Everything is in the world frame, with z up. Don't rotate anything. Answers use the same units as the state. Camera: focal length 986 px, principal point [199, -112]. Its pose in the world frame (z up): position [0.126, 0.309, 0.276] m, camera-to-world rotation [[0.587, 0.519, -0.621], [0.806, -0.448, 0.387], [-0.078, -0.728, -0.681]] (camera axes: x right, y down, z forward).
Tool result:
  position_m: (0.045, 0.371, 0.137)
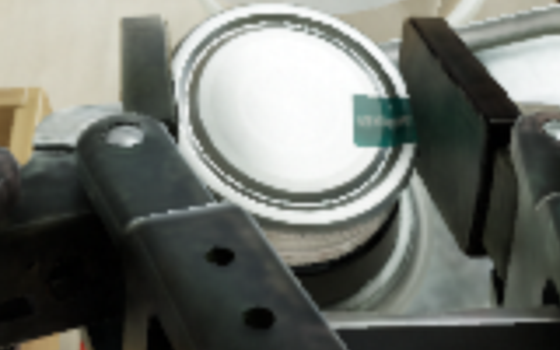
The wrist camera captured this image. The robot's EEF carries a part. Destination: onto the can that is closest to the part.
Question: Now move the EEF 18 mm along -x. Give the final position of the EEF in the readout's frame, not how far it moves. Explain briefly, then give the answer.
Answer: Now at (0.045, 0.371, 0.137)
Move by (-0.018, 0.000, 0.000)
x: 0.045 - 0.018 = 0.027
y: 0.371 + 0.000 = 0.371
z: 0.137 + 0.000 = 0.137
Answer: (0.027, 0.371, 0.137)
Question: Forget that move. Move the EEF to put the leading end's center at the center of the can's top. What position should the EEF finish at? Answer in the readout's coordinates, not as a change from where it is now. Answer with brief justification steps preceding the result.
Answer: Now at (0.045, 0.371, 0.137)
Move by (0.001, 0.003, -0.010)
x: 0.045 + 0.001 = 0.046
y: 0.371 + 0.003 = 0.374
z: 0.137 - 0.010 = 0.127
Answer: (0.046, 0.374, 0.127)
